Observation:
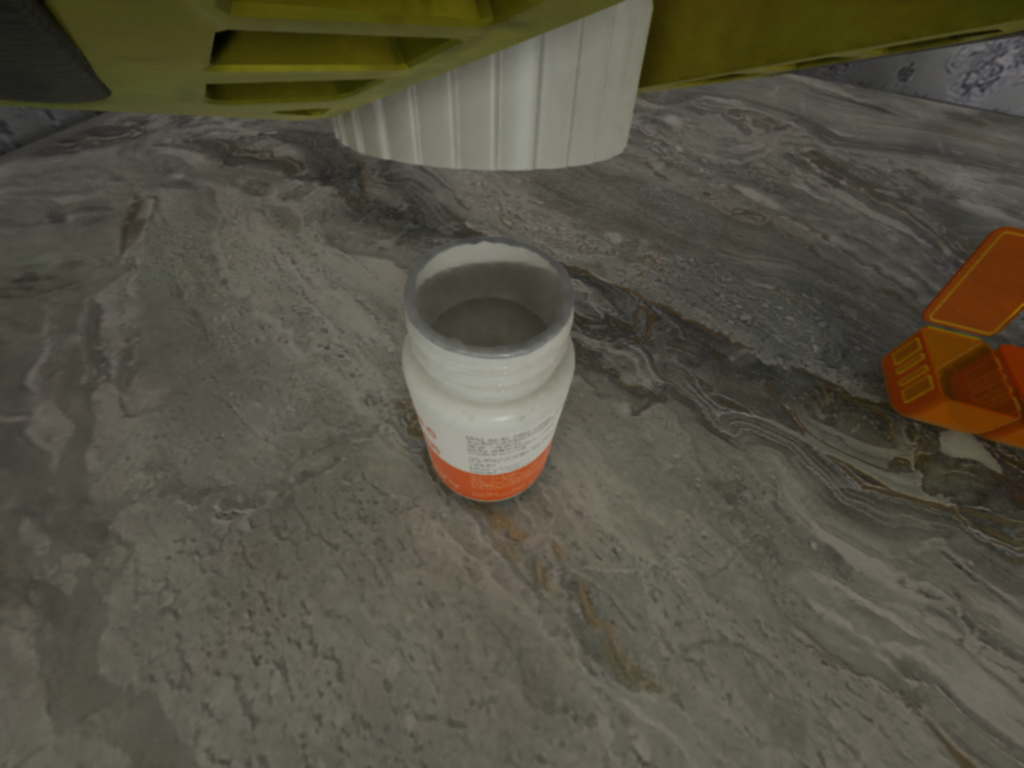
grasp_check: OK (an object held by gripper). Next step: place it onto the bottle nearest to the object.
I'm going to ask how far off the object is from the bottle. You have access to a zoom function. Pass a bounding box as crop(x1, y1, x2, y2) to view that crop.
crop(200, 0, 670, 470)
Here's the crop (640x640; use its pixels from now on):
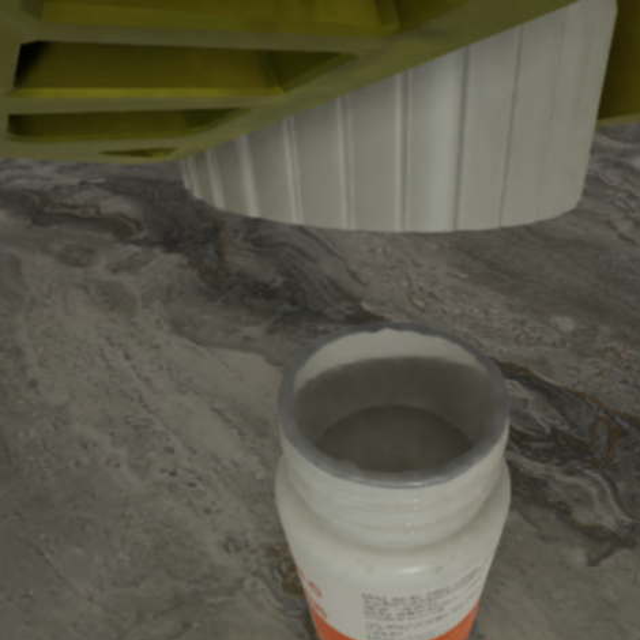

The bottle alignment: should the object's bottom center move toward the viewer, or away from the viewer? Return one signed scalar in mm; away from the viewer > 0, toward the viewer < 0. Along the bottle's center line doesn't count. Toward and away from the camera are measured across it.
-1.7

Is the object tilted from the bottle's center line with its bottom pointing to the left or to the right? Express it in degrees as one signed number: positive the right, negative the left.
0

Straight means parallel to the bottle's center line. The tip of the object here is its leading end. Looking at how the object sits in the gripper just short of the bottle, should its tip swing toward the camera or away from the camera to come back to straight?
Its tip should swing 14° away from the camera.

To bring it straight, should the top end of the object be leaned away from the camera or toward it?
Lean it 14 degrees toward the camera.

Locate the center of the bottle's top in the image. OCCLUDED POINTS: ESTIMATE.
x=394, y=392

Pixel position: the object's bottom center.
x=387, y=181

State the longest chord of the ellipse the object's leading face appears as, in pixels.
395

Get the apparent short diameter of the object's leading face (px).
81

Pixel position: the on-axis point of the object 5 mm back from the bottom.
x=386, y=124

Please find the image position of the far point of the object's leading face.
x=388, y=151

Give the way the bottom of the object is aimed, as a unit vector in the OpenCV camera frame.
[-0.04, 0.74, 0.67]

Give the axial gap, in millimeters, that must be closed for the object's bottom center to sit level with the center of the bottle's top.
28.7 mm

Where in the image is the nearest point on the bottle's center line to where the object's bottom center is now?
x=395, y=189

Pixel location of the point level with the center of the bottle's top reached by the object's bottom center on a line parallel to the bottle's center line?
x=389, y=384

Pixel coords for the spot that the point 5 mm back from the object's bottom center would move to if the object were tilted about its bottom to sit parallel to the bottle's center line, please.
x=386, y=127
